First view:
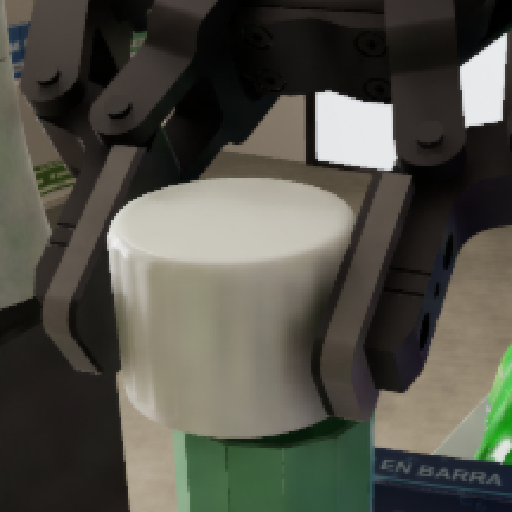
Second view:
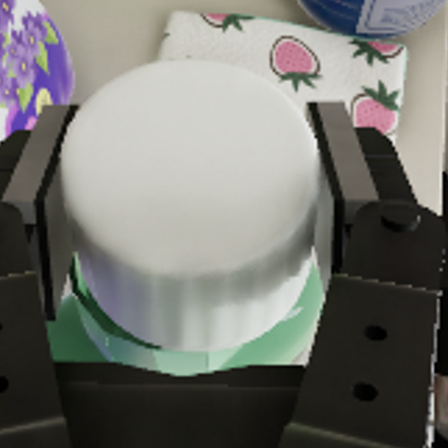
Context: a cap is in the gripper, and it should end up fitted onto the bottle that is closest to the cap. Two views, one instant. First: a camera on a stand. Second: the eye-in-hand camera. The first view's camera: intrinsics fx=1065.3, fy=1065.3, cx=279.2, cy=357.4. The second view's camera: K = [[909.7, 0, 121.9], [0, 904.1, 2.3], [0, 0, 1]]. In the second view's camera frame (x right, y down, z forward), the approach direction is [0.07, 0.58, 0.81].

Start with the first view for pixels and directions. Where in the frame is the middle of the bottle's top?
(273, 397)

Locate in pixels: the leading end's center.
(241, 377)

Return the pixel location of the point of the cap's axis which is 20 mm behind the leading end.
(236, 278)

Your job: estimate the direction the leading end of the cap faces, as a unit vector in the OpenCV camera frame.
[0.03, 0.87, 0.49]

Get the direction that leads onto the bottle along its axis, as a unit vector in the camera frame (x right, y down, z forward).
[0.02, 0.90, 0.43]

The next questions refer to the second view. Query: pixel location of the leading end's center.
(193, 242)

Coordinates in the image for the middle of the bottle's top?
(162, 248)

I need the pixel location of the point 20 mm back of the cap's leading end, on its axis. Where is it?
(191, 193)

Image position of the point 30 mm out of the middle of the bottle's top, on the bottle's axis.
(156, 184)

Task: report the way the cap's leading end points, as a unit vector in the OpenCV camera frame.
[0.08, 0.63, 0.78]

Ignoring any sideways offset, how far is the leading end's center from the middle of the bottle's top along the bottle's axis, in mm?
3 mm

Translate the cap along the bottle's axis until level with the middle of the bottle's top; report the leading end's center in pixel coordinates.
(193, 248)

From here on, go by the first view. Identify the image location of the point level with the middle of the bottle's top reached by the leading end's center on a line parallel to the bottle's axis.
(242, 392)

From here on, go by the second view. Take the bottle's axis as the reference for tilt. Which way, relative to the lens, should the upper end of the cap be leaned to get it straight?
Toward the lens

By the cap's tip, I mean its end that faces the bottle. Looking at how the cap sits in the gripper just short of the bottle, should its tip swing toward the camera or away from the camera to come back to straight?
Its tip should swing 4° away from the camera.

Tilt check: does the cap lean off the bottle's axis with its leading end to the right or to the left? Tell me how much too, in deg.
1° right
